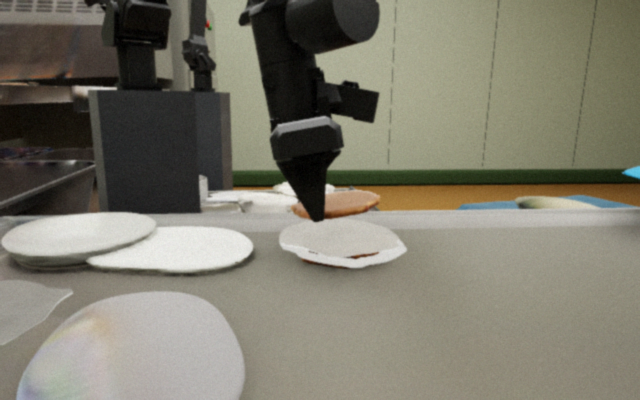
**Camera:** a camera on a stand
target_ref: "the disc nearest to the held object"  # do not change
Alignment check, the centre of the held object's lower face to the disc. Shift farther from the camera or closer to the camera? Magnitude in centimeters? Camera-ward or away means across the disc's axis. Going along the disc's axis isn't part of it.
Hard to tell from this view: somewhere between 0.8 cm closer and 0.7 cm farther. I'd look again from closer, or from another side.
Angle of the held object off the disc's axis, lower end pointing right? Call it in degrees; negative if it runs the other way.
9.8
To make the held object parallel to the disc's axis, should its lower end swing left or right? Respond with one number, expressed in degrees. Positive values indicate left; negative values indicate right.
9.8
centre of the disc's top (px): [339, 234]
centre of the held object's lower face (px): [335, 207]
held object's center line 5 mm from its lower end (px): [334, 202]
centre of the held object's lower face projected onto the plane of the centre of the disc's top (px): [334, 232]
